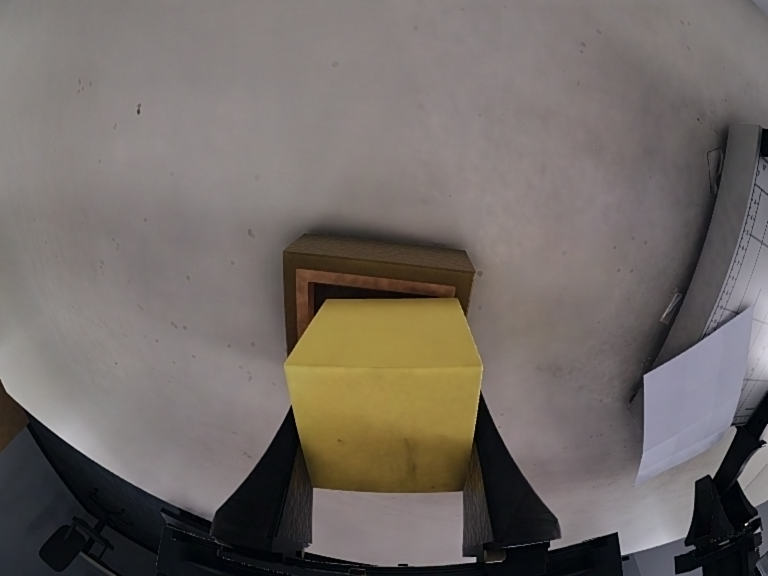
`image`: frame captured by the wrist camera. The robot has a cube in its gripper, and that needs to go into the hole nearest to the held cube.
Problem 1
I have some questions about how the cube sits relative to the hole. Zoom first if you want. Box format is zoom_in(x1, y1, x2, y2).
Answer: zoom_in(220, 200, 570, 550)
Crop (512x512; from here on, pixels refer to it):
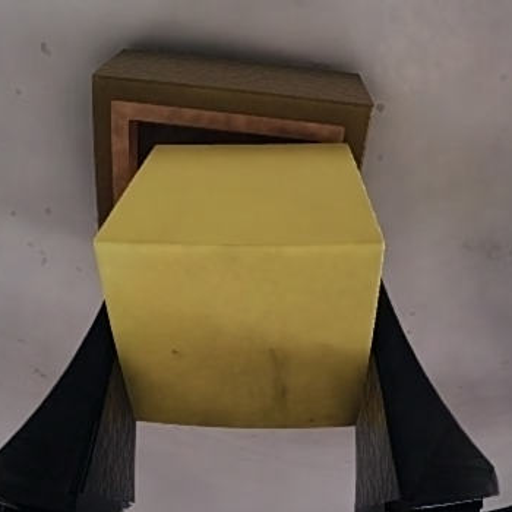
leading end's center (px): (252, 228)
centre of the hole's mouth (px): (218, 213)
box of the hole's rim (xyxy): [128, 119, 323, 290]
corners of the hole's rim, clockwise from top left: (128, 119), (323, 141), (295, 290), (131, 269)
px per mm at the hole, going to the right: 3.0
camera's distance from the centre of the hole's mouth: 16.5 cm
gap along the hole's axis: 0.32 cm
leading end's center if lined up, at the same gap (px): (216, 218)
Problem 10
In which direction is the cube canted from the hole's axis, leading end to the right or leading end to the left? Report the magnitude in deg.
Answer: 0°
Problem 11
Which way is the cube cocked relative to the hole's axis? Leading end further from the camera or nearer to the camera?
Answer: further
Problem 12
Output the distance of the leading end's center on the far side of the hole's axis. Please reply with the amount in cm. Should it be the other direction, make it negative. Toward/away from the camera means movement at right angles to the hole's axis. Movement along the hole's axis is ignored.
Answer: 0.17
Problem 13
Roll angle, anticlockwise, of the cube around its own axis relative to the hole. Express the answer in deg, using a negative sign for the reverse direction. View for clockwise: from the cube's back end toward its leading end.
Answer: 7
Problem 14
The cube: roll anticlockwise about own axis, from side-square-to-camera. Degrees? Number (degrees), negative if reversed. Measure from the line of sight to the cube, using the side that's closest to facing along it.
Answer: 6
